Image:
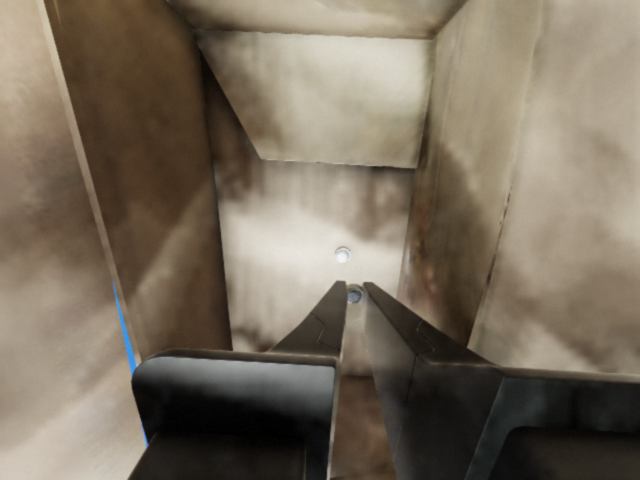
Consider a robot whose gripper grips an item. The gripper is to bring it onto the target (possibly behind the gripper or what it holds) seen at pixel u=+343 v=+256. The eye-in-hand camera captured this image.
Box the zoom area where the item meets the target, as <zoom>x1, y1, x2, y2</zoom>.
<zoom>280, 230, 380, 330</zoom>
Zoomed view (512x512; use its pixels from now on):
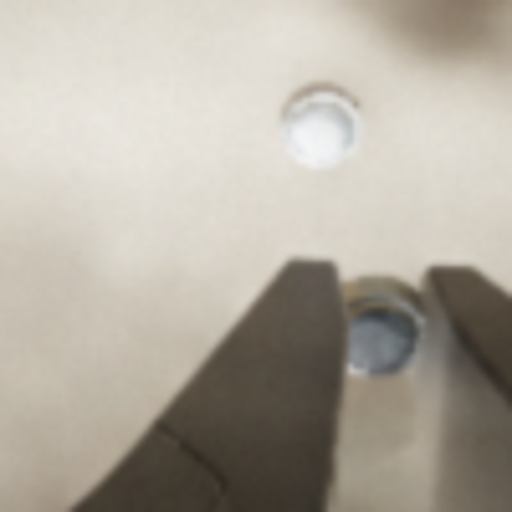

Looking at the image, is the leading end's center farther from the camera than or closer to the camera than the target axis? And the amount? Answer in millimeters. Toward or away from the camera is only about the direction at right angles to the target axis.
Farther, 5.1 mm

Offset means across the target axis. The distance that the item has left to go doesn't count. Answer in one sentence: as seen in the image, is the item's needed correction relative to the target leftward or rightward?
Its needed correction is leftward.

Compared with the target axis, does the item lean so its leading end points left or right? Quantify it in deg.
Hard to tell from this view: somewhere between 23° left and 11° right. I'd look again from closer, or from another side.

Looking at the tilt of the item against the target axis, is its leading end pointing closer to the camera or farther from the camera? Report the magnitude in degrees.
Can't tell exactly from this view: somewhere between 29° closer and 7° farther. A closer look or another angle would help.

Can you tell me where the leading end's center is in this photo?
(374, 315)

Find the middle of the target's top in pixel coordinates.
(322, 133)

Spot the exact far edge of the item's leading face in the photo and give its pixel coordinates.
(382, 356)

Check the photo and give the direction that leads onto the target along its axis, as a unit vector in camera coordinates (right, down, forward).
[0.01, -0.33, 0.94]

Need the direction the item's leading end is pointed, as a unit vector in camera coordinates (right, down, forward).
[0.04, -0.42, 0.91]

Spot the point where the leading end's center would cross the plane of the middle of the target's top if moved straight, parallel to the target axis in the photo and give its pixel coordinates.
(344, 174)

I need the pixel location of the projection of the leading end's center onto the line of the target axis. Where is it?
(347, 265)
